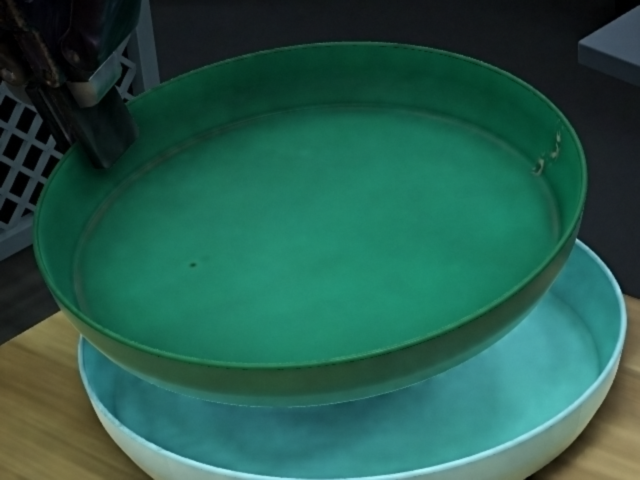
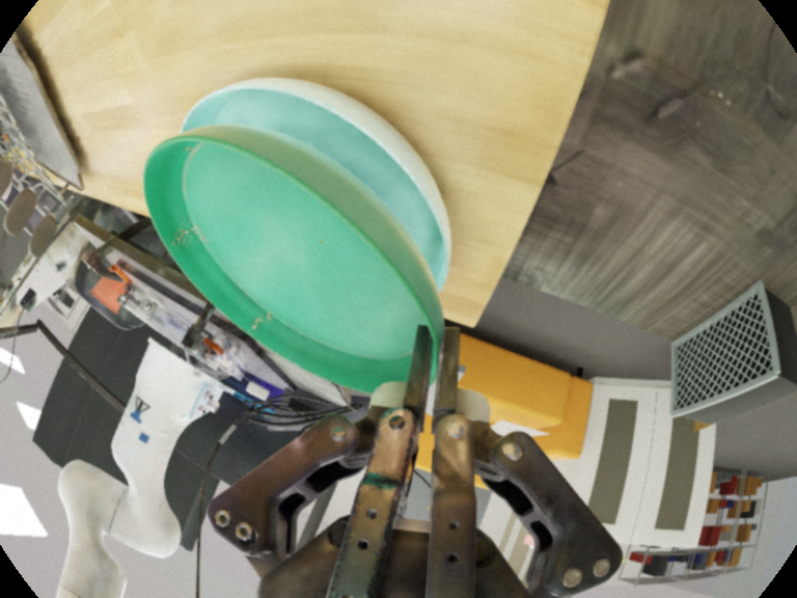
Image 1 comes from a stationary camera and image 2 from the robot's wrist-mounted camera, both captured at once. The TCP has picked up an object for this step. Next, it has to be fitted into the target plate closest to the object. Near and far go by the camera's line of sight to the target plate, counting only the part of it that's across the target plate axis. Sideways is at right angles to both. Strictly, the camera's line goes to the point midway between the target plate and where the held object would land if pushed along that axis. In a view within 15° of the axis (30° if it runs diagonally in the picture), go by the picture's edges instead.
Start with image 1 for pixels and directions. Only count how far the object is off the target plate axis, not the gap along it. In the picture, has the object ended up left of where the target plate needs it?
Yes
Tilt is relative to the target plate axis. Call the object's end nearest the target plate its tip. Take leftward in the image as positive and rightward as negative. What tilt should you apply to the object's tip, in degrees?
2°
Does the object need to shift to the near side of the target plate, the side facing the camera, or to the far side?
near
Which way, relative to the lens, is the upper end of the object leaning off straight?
Toward the lens
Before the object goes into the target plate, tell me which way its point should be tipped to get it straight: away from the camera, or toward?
Toward
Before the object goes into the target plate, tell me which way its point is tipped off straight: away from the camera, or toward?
Away
